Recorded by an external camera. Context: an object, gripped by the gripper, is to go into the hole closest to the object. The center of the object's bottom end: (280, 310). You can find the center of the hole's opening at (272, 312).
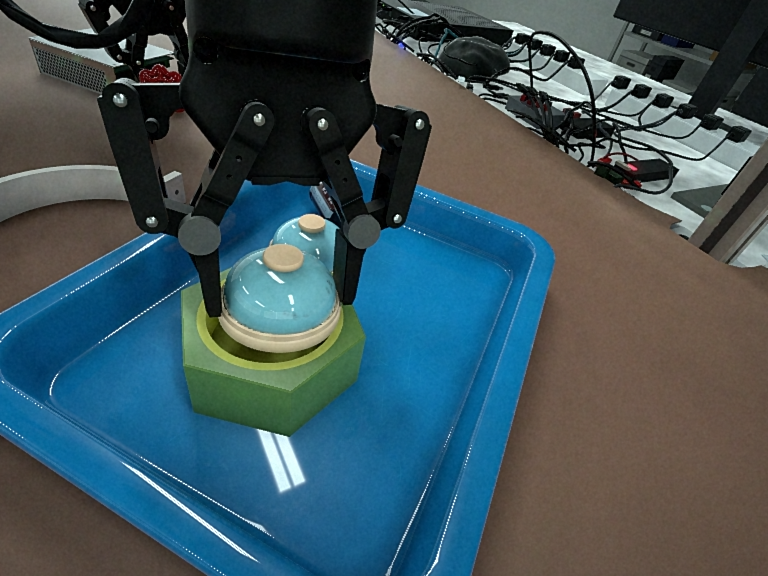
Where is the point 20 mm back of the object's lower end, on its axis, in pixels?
(282, 283)

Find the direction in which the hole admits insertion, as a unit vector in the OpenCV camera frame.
[-0.17, 0.74, 0.66]

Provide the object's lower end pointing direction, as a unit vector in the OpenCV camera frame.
[-0.19, 0.78, 0.60]

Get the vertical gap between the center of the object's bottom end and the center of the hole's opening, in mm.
2.4

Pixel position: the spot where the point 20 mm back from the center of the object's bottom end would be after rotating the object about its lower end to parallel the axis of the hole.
(280, 284)

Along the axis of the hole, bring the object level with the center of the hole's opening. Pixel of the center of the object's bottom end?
(280, 313)

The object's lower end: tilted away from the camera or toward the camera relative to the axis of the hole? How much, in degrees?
3 deg toward

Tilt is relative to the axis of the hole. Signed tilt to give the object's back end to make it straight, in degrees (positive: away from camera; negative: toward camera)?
-3°

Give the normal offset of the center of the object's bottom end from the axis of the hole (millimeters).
4.2
